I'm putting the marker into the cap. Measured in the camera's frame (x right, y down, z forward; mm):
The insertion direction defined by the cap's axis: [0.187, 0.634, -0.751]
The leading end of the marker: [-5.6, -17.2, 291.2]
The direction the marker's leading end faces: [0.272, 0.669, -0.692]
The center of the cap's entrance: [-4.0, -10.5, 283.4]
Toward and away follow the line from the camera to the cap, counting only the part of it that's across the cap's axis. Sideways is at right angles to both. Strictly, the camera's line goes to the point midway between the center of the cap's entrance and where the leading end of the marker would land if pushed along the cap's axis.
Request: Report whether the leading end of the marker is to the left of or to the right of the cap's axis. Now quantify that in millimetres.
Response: right, 0.4 mm
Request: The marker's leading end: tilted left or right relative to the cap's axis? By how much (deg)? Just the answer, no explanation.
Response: right, 4.1 deg
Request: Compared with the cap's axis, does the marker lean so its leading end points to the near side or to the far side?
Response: far side
